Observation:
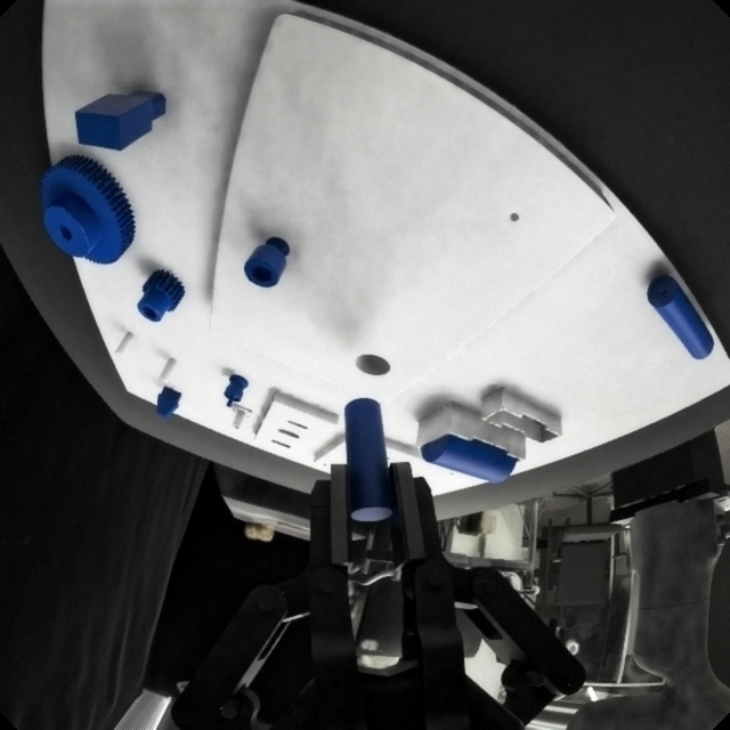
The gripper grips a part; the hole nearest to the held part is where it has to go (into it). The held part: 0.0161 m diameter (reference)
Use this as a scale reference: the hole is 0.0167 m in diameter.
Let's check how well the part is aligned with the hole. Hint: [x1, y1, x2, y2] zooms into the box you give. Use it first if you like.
[230, 330, 450, 550]
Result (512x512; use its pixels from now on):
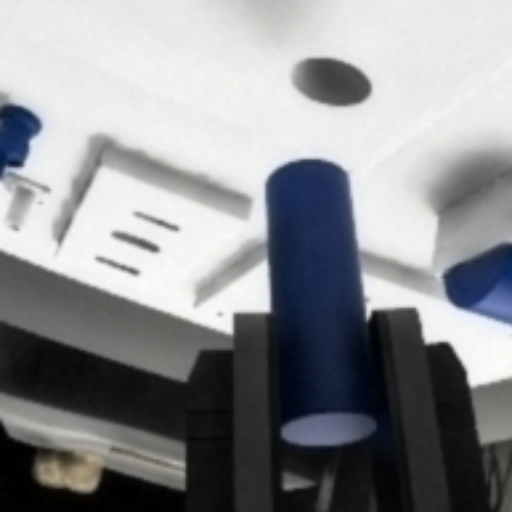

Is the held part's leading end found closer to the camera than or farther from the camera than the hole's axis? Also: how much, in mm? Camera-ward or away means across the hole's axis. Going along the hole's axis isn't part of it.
farther, 0.2 mm

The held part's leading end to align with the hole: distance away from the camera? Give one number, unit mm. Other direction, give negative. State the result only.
-0.2

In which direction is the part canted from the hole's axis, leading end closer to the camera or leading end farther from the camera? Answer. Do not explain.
farther

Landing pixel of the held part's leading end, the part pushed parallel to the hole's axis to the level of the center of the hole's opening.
x=330, y=83

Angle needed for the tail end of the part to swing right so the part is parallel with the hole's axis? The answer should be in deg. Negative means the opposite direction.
-14.0

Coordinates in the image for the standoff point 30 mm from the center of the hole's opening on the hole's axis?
x=299, y=215

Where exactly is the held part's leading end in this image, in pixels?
x=307, y=183

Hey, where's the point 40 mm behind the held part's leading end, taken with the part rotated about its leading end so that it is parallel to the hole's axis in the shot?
x=260, y=388

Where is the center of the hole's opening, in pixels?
x=330, y=83

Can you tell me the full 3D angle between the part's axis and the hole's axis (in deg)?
18.9°
